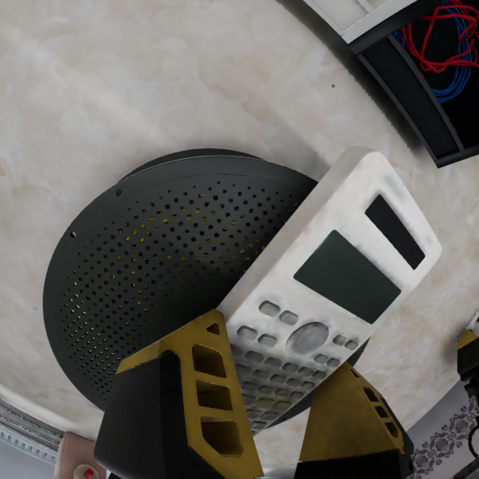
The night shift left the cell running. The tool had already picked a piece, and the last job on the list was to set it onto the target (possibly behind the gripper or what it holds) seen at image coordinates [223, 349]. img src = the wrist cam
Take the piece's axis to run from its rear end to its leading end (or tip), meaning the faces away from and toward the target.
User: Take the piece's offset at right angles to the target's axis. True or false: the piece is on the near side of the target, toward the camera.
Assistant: True
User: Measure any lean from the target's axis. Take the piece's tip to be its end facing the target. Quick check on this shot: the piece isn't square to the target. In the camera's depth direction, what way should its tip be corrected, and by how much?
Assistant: Away from the camera, 6°
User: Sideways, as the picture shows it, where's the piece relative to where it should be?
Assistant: Too far right
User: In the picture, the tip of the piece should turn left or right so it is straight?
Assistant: right
